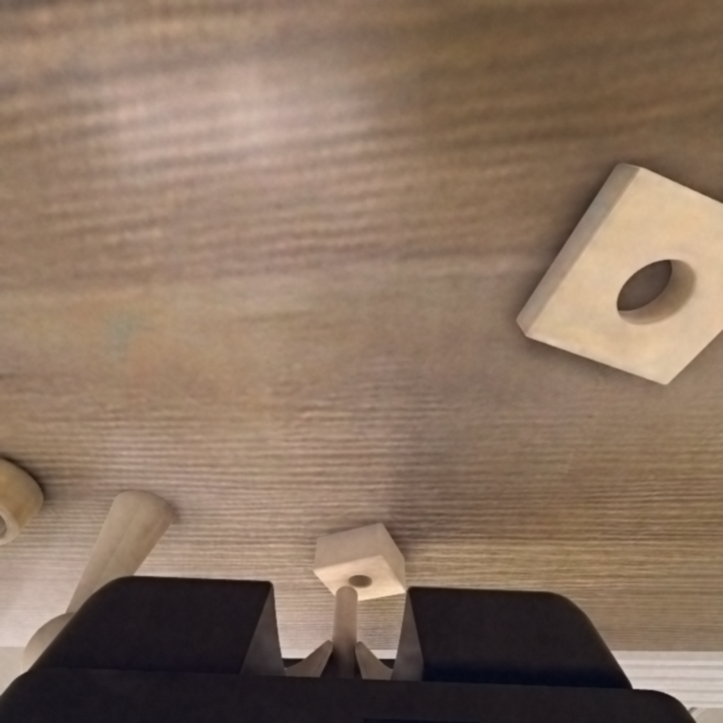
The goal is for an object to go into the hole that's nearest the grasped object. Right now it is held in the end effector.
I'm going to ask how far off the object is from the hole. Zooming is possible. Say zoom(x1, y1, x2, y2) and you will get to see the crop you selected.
zoom(260, 550, 410, 700)
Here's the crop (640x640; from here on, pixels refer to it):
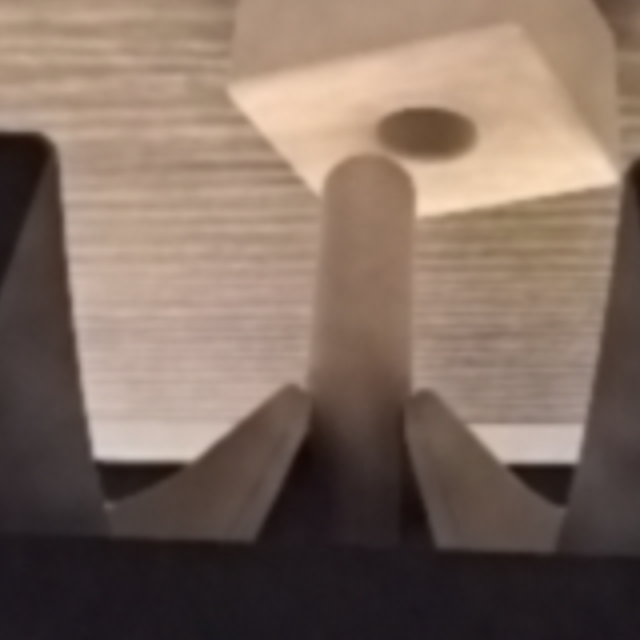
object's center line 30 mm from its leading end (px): (349, 517)
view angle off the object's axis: 46°

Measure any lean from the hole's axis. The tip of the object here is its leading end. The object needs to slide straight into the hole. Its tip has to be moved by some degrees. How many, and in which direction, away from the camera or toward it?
18 degrees, toward the camera.

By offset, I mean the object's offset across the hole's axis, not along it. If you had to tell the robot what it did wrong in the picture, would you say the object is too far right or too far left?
I'd say it's too far left.
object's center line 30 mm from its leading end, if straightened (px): (343, 590)
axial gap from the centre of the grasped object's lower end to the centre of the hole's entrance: 5.4 mm
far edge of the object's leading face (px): (367, 227)
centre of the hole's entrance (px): (427, 138)
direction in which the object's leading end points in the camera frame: [0.01, -0.25, 0.97]
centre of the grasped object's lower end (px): (369, 189)
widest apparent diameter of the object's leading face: 94 px
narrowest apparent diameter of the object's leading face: 77 px
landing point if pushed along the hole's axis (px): (372, 130)

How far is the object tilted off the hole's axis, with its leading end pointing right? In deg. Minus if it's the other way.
-1

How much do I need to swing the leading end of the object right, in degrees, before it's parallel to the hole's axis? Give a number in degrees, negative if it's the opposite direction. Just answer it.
1
